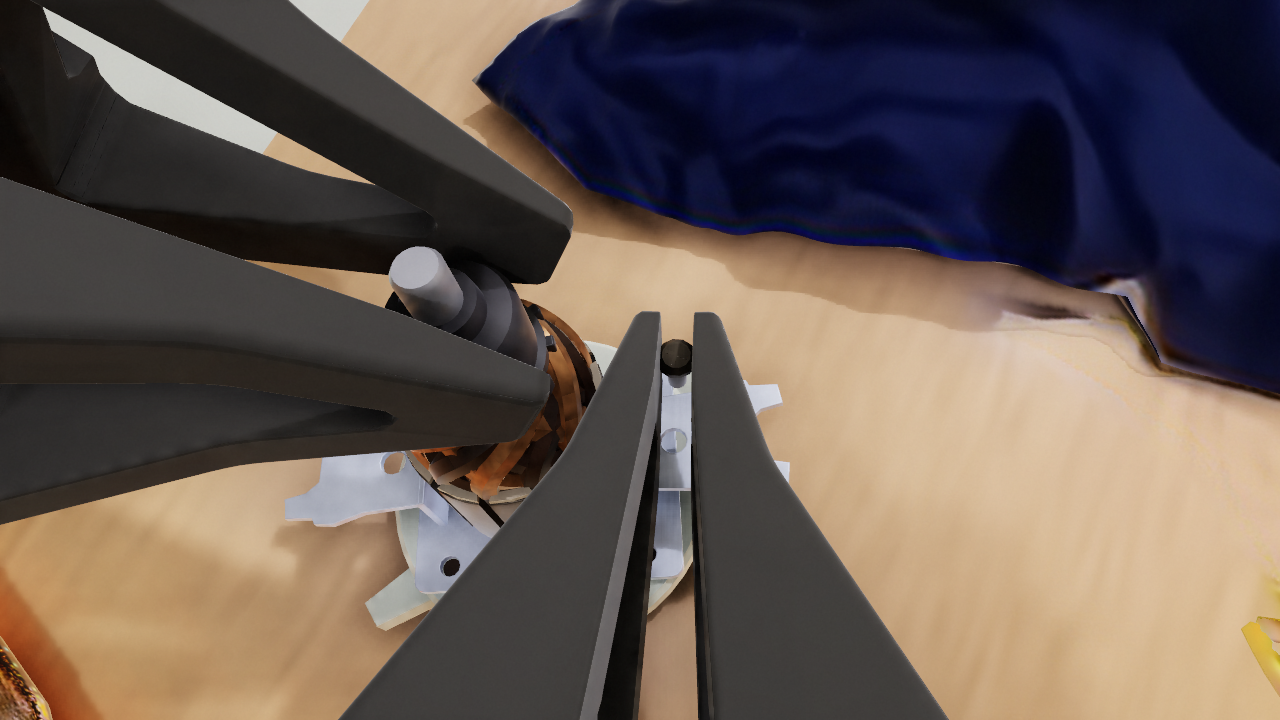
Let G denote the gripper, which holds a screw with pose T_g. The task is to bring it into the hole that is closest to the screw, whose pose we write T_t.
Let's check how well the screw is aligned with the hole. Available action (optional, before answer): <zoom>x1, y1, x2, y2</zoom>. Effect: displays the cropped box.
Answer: <zoom>590, 340, 770, 520</zoom>
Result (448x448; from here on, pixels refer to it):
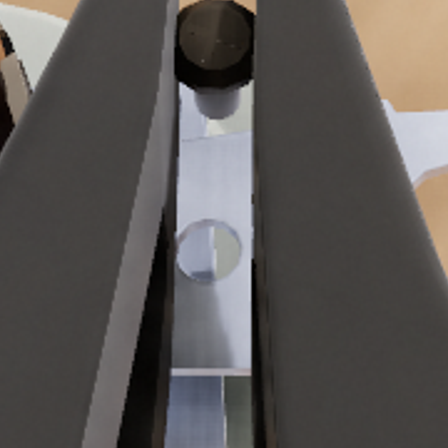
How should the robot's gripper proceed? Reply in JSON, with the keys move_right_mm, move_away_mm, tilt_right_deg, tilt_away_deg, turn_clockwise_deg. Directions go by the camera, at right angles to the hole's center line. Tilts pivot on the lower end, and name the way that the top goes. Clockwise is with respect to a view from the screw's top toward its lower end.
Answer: {"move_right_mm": -2.4, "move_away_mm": -4.1, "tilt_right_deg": -3, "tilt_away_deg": 4, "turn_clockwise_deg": 0}
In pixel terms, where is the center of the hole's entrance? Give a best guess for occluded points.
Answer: (207, 250)
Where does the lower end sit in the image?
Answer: (217, 101)
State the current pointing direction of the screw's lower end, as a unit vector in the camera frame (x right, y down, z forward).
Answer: [0.06, 0.38, 0.92]
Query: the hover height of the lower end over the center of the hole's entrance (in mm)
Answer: 13
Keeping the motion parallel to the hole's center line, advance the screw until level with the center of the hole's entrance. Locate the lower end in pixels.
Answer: (232, 183)
